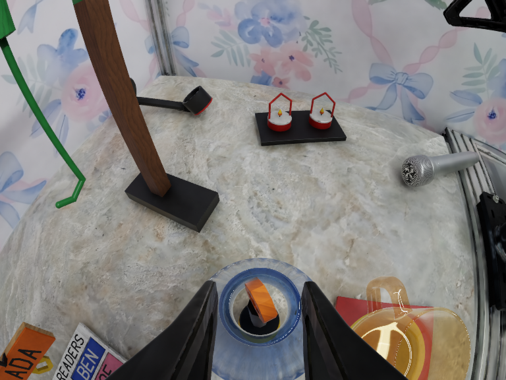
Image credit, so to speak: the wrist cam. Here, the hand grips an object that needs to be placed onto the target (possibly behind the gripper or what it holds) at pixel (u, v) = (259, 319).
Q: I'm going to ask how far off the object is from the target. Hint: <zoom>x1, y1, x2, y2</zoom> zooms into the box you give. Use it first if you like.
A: <zoom>170, 190, 360, 380</zoom>
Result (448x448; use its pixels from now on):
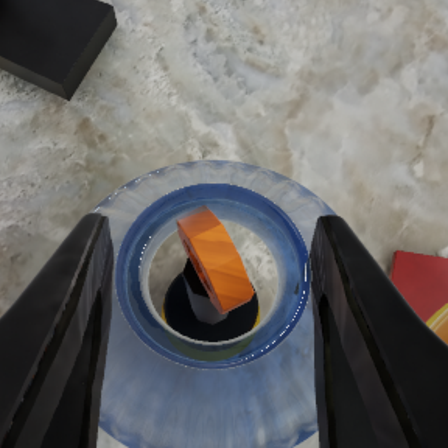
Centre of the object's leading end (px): (211, 311)
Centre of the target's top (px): (211, 306)
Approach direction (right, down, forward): [0.02, 0.61, 0.79]
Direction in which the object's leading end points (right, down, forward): [0.02, 0.60, 0.80]
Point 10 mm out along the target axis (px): (211, 302)
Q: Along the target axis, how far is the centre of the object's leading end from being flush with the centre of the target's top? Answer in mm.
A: Can't tell exactly when looking along the axis: probably 0 to 13 mm. A look from the side would settle it.
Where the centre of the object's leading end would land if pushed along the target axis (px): (211, 313)
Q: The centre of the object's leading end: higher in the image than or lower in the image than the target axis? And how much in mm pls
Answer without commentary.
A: 2.4 mm lower
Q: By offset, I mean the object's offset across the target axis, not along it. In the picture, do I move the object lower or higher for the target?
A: Move it higher in the picture.
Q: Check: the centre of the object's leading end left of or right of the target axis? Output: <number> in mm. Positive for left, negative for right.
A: -0.1
